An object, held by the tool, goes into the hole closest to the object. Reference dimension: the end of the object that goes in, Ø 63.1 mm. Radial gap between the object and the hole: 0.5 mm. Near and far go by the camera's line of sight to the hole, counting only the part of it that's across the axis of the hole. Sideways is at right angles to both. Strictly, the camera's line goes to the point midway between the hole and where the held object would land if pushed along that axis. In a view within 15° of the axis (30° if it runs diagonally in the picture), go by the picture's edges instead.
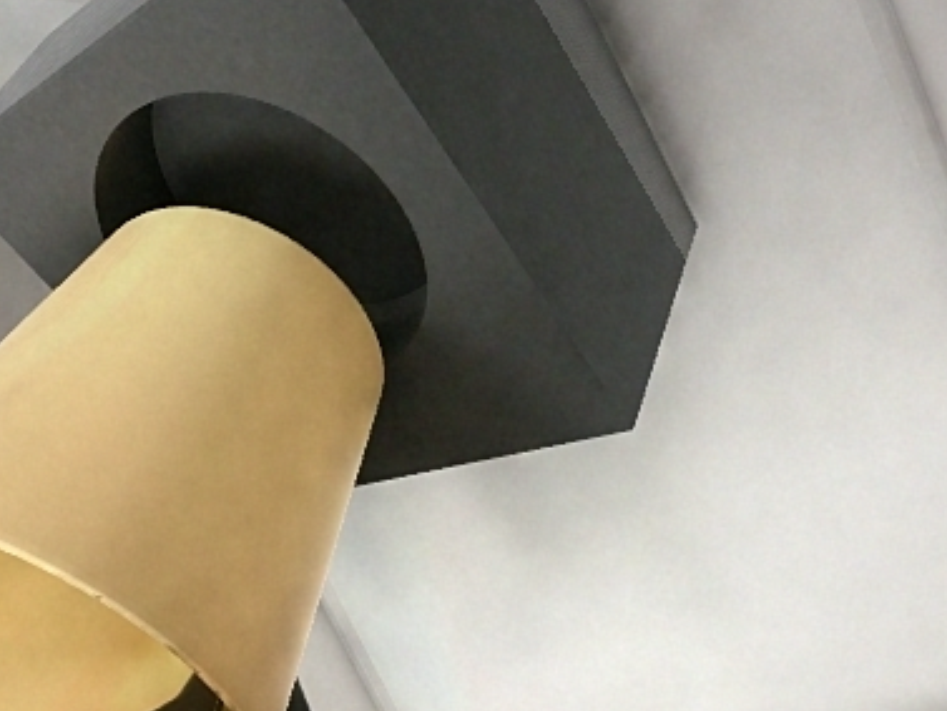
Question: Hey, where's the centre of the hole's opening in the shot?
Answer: (255, 256)

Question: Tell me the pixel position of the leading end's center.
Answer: (240, 331)

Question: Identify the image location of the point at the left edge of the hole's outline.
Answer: (98, 157)

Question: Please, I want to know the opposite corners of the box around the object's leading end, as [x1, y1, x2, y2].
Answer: [103, 201, 386, 438]

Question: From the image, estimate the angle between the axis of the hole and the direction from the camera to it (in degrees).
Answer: 48

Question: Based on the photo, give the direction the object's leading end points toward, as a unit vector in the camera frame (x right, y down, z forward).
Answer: [0.40, -0.77, 0.49]

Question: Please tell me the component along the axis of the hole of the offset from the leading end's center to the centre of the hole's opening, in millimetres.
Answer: 6.9

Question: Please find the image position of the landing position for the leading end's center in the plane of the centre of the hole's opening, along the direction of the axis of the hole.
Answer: (255, 307)

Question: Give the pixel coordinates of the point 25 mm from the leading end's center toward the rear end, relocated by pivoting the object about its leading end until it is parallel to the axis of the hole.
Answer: (183, 429)

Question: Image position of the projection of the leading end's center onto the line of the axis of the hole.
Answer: (239, 281)

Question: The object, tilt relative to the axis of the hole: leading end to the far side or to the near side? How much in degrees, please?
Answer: 0°

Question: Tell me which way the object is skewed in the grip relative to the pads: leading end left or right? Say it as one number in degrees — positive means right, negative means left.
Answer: 8

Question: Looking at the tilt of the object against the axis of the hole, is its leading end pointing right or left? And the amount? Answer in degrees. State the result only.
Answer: 1° right

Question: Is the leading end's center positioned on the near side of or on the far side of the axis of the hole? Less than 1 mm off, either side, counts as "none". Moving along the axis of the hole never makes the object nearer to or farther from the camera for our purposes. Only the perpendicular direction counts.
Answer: Far side

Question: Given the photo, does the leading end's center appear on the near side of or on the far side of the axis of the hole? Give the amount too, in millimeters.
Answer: 11.7 mm to the far side

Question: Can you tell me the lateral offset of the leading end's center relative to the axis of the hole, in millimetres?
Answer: 12.7
